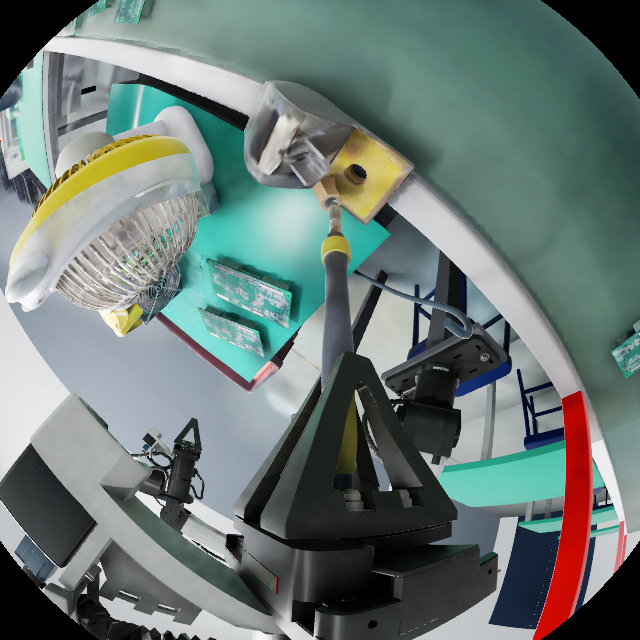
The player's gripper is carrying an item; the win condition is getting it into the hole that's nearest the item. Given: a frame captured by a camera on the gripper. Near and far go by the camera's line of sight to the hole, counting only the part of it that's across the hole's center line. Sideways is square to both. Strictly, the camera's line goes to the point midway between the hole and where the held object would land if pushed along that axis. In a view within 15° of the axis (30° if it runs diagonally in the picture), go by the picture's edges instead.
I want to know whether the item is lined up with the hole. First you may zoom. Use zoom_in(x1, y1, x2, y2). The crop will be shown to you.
zoom_in(300, 170, 400, 270)
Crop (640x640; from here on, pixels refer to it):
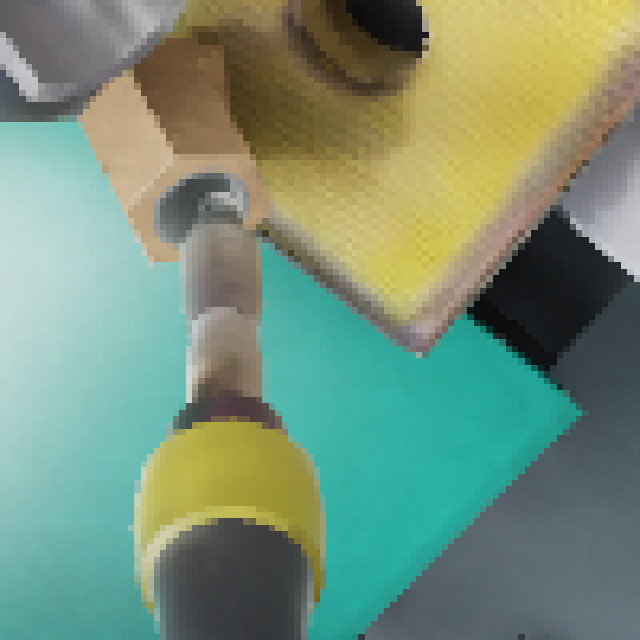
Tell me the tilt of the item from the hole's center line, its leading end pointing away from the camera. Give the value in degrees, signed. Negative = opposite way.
17.5
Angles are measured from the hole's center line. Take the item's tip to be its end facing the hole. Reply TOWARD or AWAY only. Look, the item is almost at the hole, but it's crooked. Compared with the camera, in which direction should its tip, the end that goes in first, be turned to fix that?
TOWARD
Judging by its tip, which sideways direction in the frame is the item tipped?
Right
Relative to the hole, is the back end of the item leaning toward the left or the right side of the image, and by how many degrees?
Toward the left side, 11.7 degrees
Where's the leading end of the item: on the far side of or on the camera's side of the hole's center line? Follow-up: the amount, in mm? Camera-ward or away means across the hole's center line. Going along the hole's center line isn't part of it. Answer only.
Camera's side, 1 mm
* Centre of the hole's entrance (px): (200, 210)
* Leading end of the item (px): (219, 198)
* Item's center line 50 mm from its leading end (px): (225, 394)
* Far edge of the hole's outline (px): (216, 238)
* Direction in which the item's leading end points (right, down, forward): [0.03, -0.80, 0.61]
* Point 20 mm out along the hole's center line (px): (247, 299)
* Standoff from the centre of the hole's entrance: 1 mm
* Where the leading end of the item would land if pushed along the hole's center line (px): (216, 194)
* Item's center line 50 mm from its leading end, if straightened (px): (349, 445)
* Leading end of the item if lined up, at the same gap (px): (203, 215)
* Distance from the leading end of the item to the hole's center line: 3 mm
